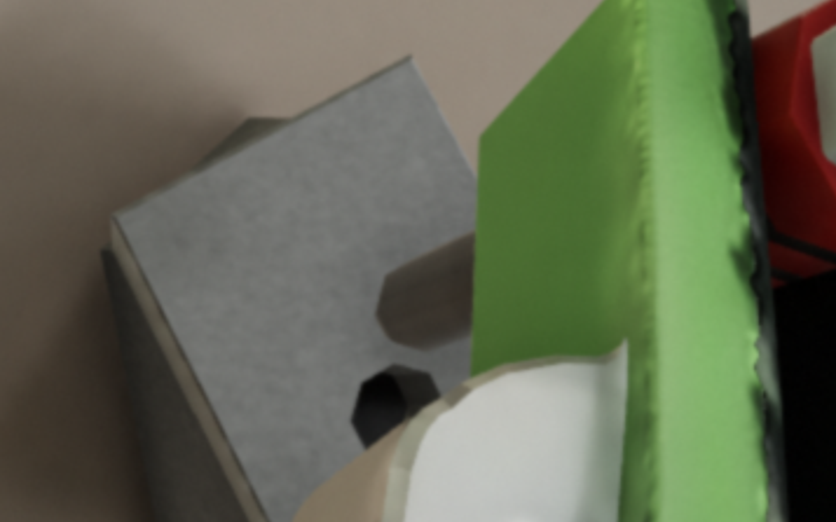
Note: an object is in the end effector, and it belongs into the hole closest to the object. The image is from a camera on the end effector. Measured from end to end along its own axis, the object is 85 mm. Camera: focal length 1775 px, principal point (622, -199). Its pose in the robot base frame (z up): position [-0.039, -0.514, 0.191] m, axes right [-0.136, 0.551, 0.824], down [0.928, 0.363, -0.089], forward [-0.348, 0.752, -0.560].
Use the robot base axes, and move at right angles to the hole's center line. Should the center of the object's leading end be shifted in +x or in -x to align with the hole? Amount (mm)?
+x, 9 mm

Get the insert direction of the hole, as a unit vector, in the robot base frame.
[0.00, 0.66, -0.75]

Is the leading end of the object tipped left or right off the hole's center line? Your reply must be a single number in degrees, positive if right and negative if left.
-14

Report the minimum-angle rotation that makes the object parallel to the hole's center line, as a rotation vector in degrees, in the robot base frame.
[13, 7, 6]

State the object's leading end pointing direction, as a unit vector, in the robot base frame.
[0.15, 0.47, -0.87]

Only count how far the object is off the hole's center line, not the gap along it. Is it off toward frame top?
Yes

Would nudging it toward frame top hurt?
Yes

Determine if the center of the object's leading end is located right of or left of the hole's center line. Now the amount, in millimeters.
Left, 3 mm

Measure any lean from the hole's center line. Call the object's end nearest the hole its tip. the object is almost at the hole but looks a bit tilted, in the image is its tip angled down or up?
its tip is angled down.

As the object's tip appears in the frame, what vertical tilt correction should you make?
Tip tilted up
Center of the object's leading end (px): (399, 313)
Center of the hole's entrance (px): (399, 413)
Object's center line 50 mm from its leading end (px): (659, 204)
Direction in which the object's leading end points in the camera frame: [-0.48, 0.39, 0.79]

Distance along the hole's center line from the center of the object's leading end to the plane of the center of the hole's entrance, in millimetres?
Can't tell exactly when looking along the axis: probably 5 to 25 mm. A look from the side would settle it.
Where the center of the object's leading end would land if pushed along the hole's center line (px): (374, 320)
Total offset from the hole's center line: 10 mm
